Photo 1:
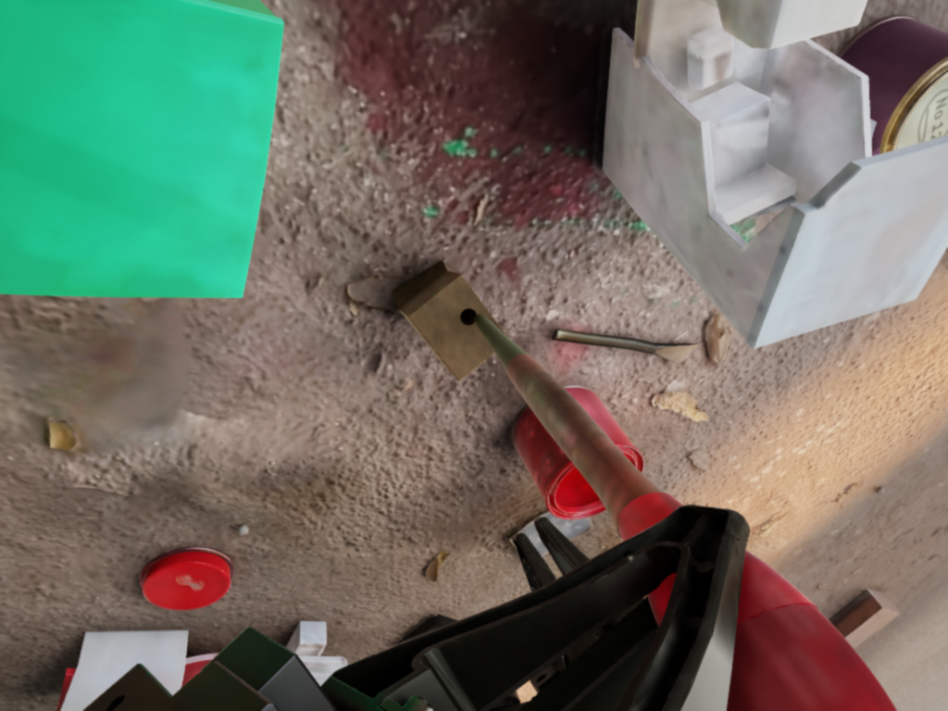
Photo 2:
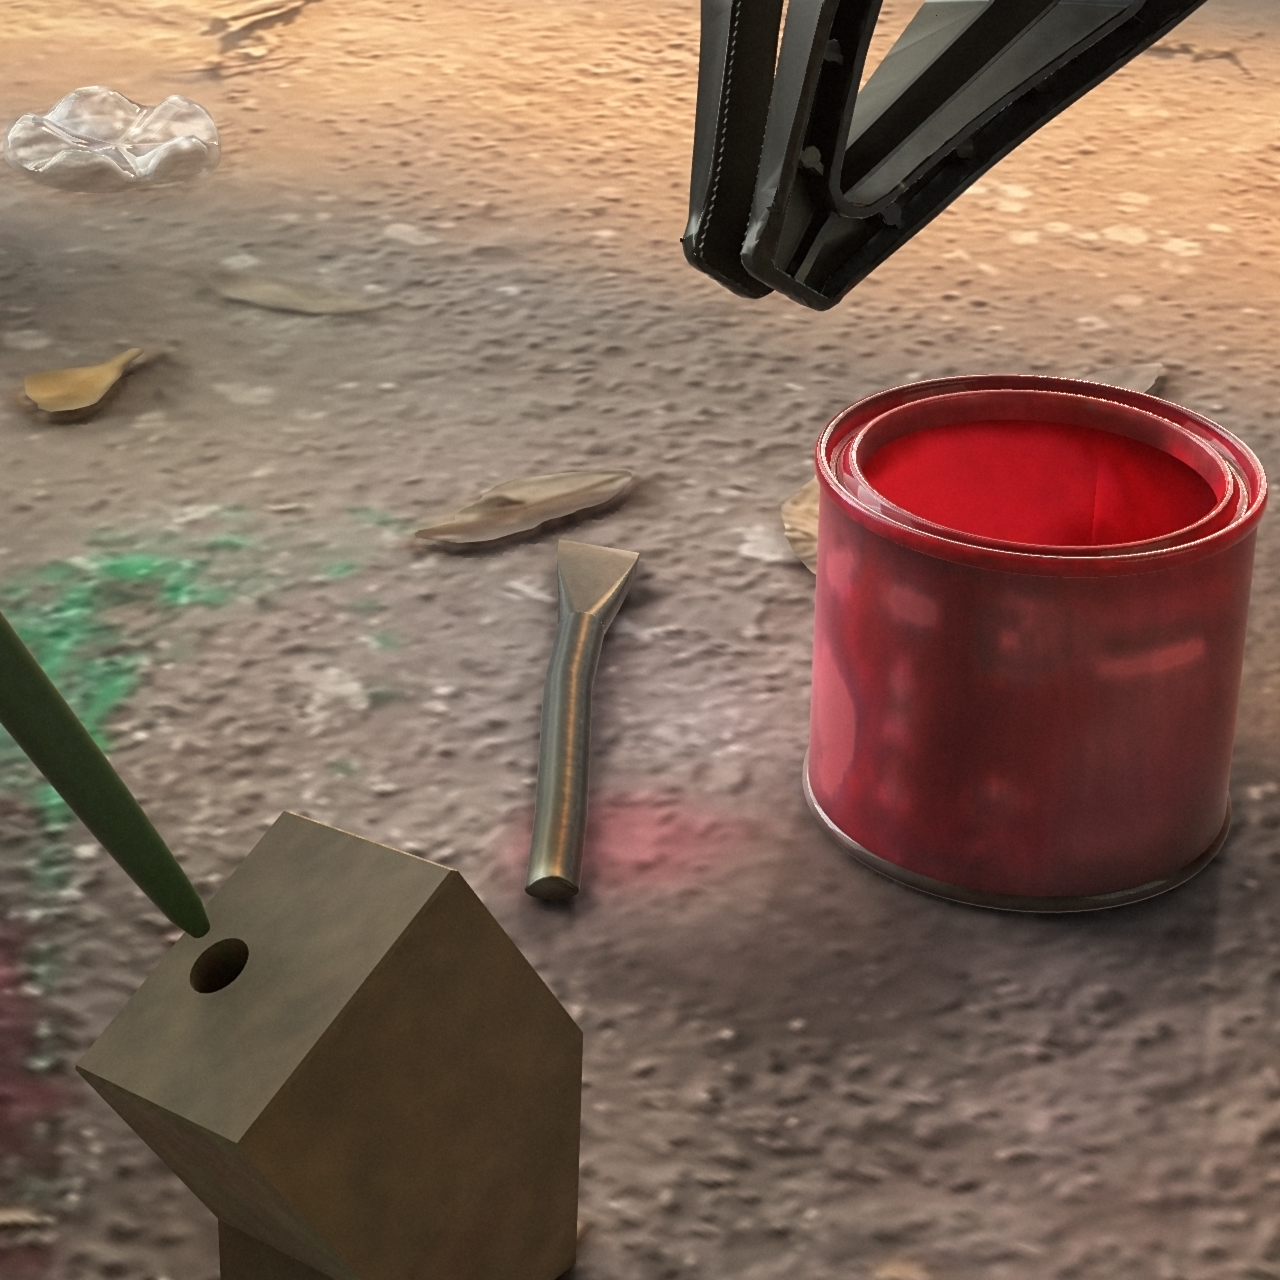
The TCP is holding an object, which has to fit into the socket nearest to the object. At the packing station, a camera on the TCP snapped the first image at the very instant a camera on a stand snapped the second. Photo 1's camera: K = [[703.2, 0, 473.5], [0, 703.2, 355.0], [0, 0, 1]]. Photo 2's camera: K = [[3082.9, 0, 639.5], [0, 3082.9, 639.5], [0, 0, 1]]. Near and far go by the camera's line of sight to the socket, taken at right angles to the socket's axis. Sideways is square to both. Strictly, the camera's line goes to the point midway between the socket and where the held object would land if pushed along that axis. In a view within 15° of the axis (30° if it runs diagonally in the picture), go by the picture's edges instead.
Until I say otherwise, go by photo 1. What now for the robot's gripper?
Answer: Tilt the object's rear end 4° to the right and 5° toward the top of the picture, pivoting on its leading end. Move the object 4 mm to the left. Then guide it straight in.
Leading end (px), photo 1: (477, 317)
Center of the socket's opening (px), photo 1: (468, 316)
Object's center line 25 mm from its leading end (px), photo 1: (485, 325)
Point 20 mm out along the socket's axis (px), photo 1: (476, 320)
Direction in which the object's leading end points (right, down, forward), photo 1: [-0.15, -0.24, 0.96]
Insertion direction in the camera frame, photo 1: [-0.23, -0.16, 0.96]
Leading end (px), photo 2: (200, 929)
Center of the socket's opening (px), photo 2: (219, 965)
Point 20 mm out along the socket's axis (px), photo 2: (141, 877)
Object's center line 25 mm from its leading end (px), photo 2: (117, 820)
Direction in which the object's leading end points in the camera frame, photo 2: [0.35, 0.65, 0.67]
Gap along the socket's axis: 4 mm
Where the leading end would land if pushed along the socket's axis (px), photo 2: (214, 945)
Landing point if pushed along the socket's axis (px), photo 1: (476, 316)
